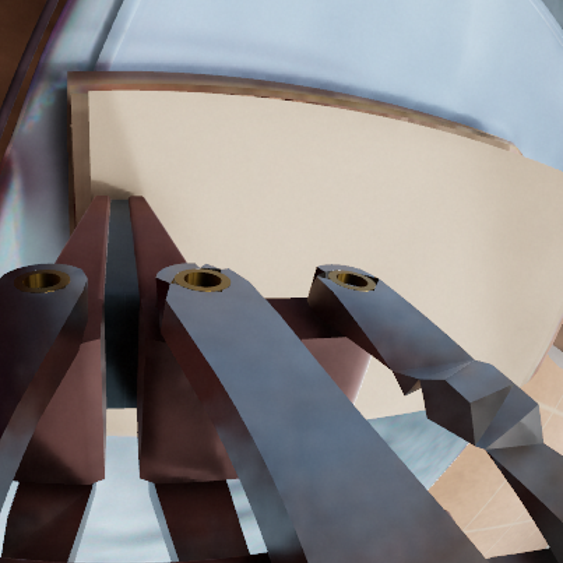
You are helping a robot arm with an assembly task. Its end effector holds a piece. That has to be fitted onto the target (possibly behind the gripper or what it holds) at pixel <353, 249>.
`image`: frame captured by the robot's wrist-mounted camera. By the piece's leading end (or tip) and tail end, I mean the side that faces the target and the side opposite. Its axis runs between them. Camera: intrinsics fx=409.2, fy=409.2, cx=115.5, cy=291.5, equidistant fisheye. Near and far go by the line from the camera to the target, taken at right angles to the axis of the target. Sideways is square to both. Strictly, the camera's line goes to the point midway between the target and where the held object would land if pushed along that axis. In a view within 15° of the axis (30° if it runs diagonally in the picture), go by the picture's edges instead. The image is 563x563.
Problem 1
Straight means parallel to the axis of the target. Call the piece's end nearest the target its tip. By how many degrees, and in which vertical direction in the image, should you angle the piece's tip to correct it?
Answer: 8° down
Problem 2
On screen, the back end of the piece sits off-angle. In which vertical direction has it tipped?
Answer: Down
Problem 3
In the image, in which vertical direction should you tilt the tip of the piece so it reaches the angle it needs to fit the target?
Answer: Down
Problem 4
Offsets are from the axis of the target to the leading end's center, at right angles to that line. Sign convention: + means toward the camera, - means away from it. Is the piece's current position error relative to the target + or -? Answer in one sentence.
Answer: The error is -.
